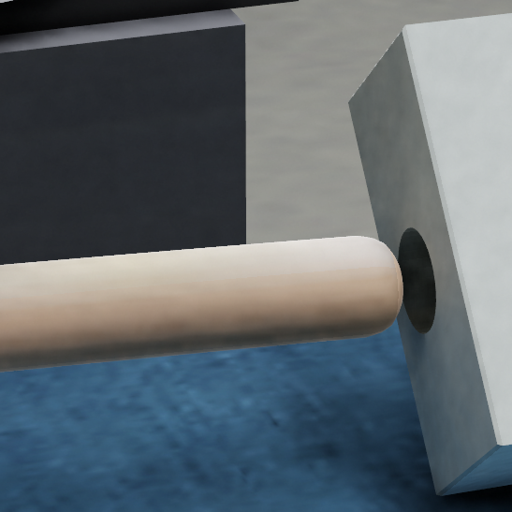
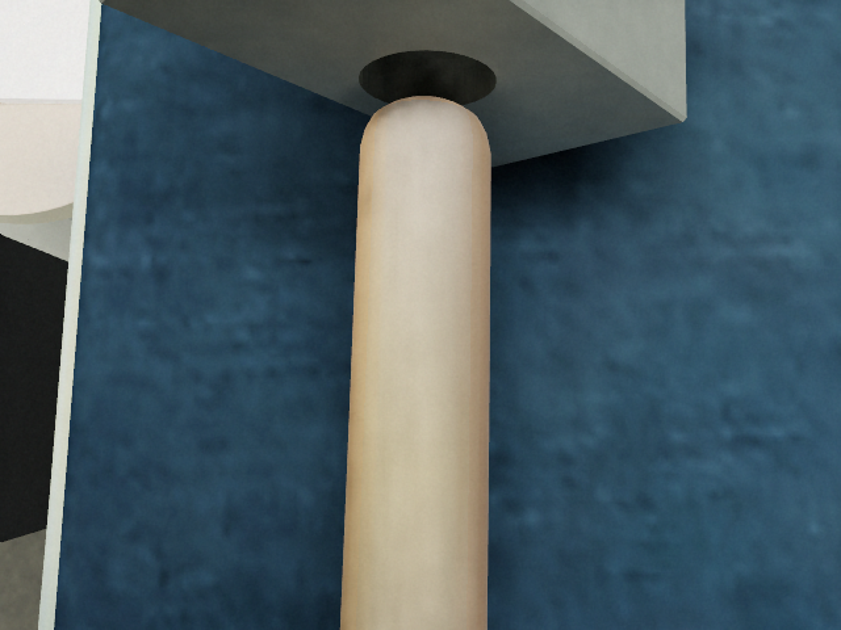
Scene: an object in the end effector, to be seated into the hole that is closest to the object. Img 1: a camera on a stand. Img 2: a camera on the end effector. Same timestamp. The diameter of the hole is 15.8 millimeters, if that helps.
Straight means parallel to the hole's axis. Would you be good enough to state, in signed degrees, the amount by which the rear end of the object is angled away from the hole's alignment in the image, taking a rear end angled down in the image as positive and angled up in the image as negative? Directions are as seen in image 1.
-3°
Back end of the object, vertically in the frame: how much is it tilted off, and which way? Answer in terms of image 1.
3°, up
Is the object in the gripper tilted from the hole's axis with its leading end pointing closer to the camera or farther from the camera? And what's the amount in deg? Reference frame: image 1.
1° farther
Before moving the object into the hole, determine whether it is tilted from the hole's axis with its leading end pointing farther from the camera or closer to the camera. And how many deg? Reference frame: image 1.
1° farther
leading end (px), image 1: (393, 283)
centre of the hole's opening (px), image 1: (416, 280)
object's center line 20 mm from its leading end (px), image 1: (262, 295)
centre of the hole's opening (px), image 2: (427, 82)
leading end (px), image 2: (426, 111)
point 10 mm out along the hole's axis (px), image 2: (425, 166)
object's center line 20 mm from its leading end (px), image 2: (419, 283)
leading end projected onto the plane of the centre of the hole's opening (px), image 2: (427, 82)
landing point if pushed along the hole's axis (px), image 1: (416, 280)
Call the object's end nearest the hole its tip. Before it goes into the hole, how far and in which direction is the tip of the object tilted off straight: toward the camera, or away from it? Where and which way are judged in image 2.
3° away from the camera
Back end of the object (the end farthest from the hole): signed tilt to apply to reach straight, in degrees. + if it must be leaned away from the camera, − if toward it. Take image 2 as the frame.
3°
